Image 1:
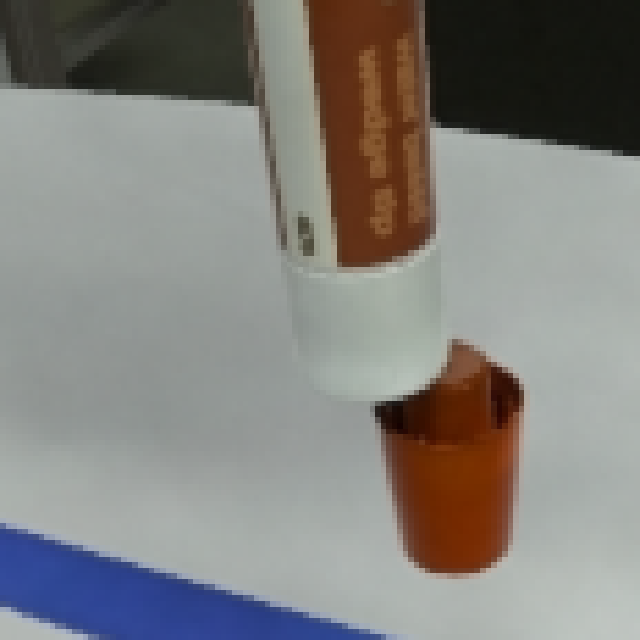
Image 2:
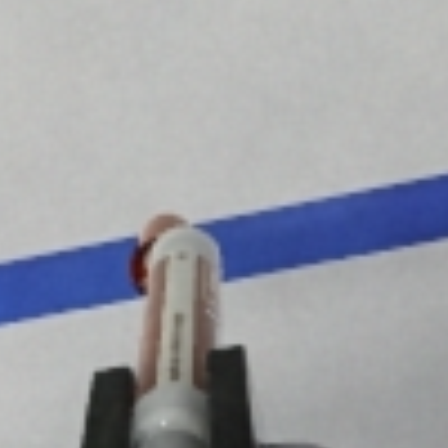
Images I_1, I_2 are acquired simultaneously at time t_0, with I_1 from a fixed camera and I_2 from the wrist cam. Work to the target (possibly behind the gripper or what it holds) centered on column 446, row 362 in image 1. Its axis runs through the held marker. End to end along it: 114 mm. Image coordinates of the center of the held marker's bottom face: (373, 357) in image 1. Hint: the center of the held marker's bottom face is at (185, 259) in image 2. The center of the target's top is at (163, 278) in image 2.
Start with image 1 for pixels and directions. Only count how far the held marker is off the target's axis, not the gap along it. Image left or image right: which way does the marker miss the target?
Image left

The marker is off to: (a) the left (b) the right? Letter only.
a
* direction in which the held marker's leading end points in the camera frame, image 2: [0.05, -0.13, 0.99]
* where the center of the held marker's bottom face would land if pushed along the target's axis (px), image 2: (185, 255)
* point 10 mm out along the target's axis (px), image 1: (442, 290)
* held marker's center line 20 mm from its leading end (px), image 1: (355, 204)
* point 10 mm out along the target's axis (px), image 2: (160, 294)
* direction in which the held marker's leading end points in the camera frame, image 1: [0.07, 0.71, 0.70]
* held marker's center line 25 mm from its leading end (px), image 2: (183, 300)
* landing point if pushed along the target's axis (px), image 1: (374, 374)

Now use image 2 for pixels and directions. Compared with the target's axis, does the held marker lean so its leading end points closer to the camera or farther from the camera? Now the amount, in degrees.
0°

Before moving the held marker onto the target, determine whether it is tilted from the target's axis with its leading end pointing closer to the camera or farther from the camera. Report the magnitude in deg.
0°

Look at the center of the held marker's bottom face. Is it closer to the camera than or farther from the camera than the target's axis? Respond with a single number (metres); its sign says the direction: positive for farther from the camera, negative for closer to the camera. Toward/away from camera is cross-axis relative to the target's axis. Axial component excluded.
-0.0069
